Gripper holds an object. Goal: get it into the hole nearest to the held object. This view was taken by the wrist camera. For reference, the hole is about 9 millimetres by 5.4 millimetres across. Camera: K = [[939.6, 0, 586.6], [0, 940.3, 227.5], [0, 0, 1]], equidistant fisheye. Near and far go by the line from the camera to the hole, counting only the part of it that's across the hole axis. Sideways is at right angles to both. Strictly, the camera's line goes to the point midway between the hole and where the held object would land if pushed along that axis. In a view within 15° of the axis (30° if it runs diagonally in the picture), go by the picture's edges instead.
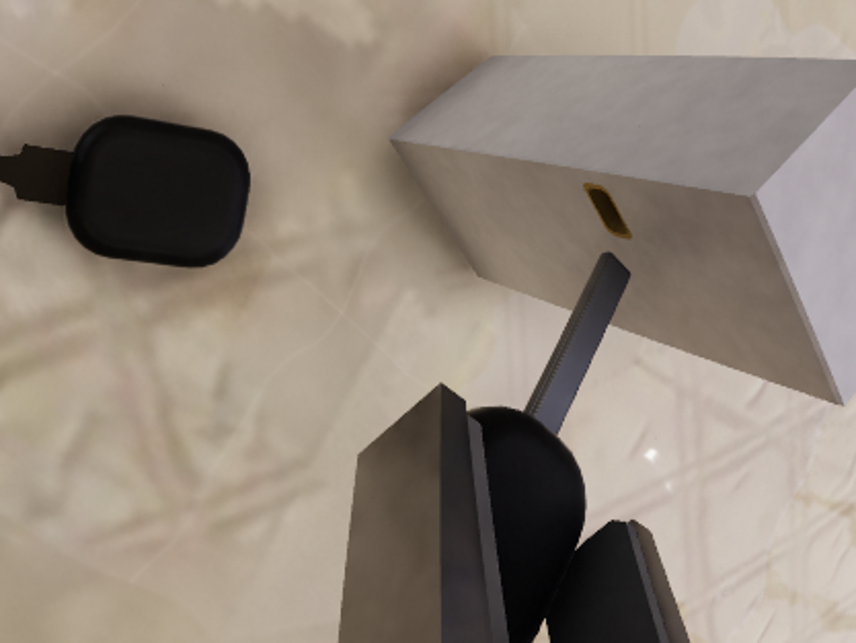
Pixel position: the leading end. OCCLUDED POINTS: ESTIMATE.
[617, 262]
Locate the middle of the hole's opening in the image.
[607, 211]
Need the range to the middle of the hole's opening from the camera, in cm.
14.7 cm
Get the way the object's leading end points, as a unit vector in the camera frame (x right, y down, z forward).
[0.38, -0.74, 0.56]
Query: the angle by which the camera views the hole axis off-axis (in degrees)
65 degrees
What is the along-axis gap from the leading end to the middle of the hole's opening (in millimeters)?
5.3 mm
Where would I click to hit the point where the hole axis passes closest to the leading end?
[584, 232]
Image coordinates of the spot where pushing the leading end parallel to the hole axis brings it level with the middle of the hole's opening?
[639, 240]
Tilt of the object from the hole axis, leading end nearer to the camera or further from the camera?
further
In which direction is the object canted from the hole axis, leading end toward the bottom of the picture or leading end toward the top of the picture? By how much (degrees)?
up, 17 degrees
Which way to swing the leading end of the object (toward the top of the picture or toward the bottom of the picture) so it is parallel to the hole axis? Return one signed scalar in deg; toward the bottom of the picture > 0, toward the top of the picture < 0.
17
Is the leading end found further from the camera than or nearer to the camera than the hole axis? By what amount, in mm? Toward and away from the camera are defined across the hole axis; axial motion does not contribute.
nearer, 1.1 mm
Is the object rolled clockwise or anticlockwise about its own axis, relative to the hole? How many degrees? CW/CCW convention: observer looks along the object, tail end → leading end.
anticlockwise, 9 degrees
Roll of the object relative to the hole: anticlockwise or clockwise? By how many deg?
anticlockwise, 9 degrees
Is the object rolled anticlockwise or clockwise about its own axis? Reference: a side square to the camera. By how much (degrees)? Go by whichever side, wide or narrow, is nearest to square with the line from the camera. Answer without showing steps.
clockwise, 35 degrees
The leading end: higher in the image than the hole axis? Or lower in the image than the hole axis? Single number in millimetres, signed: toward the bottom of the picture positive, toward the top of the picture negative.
6.7
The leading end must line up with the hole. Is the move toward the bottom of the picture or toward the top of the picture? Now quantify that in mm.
up, 6.7 mm
